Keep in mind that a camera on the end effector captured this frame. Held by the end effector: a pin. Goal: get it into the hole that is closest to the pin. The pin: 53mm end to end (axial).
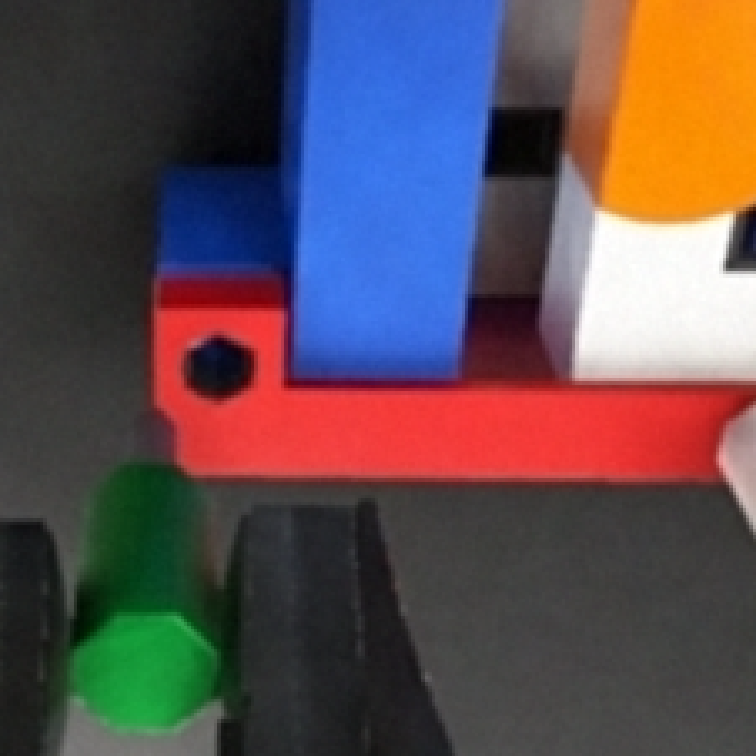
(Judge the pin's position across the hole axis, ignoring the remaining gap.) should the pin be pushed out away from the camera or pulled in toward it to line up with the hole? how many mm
pulled in toward the camera, 3 mm
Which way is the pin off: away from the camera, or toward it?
away
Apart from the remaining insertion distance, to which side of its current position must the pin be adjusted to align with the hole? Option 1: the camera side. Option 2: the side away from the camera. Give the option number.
1
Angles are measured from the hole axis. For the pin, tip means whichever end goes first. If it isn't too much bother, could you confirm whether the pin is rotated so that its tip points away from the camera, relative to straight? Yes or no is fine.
Yes
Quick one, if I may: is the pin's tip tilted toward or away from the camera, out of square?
Away
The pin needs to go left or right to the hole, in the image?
Right
